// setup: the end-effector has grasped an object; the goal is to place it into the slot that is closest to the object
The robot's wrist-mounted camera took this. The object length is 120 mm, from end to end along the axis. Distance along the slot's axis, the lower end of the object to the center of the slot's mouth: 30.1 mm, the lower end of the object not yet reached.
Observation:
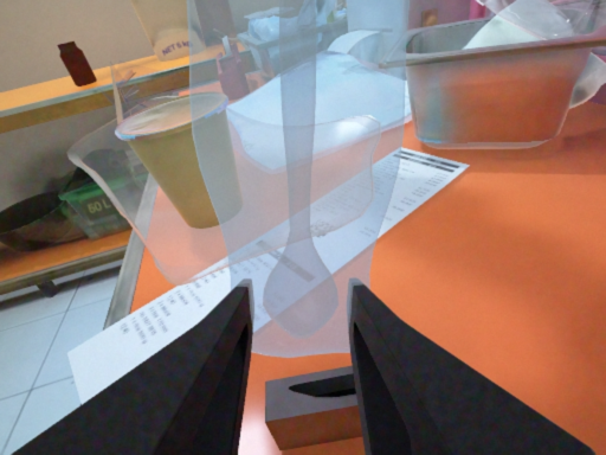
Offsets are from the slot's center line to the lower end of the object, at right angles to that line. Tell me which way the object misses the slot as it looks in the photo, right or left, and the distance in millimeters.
Left, 14.3 millimeters
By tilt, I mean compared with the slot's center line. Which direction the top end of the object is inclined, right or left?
It is inclined to the right.
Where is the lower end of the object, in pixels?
[301, 351]
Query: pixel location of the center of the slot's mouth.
[347, 384]
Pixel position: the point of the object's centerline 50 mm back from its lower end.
[300, 242]
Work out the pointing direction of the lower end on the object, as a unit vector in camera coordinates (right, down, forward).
[0.00, 0.83, 0.56]
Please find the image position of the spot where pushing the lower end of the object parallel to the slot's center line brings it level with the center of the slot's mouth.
[314, 393]
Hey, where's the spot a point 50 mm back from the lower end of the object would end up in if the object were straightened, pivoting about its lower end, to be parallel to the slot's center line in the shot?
[268, 248]
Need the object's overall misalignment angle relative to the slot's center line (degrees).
11°
